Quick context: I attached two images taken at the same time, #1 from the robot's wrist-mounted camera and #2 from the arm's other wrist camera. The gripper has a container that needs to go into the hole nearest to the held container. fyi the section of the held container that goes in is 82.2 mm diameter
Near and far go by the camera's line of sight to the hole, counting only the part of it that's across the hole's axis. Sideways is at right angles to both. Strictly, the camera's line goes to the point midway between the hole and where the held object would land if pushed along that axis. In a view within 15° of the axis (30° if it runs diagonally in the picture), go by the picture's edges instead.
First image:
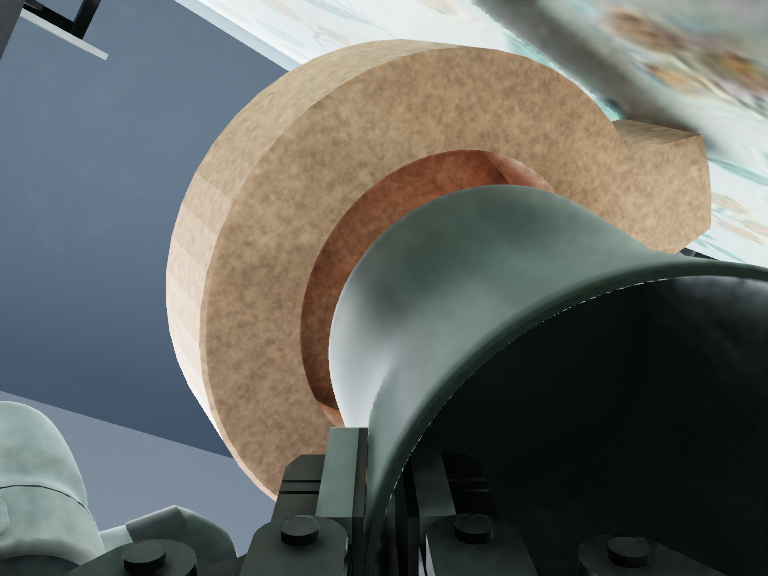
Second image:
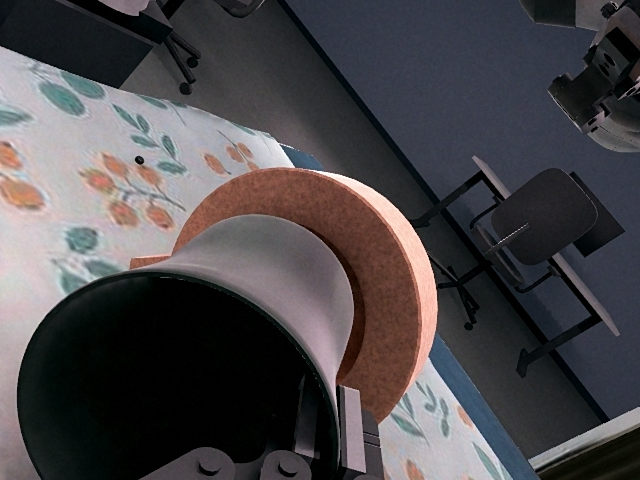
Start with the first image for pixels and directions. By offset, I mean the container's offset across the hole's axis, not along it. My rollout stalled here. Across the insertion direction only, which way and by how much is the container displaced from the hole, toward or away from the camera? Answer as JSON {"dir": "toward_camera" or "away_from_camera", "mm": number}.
{"dir": "away_from_camera", "mm": 5.5}
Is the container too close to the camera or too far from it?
Too far
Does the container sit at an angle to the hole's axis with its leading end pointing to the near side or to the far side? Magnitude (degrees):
16 degrees to the far side
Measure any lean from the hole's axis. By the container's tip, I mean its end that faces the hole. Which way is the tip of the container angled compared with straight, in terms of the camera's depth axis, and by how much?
Away from the camera, 16°
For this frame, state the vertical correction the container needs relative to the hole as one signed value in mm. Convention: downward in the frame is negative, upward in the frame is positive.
+1.9 mm
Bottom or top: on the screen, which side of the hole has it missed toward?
bottom
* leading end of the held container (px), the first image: (490, 344)
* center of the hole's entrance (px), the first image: (451, 311)
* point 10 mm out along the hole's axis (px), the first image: (471, 324)
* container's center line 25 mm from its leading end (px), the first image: (520, 381)
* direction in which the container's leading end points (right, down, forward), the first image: [-0.15, -0.27, 0.95]
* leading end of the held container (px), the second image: (261, 304)
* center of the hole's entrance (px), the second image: (279, 311)
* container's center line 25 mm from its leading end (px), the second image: (245, 326)
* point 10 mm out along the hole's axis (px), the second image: (268, 315)
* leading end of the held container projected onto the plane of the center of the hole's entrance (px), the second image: (276, 299)
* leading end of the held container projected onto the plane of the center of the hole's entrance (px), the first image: (461, 326)
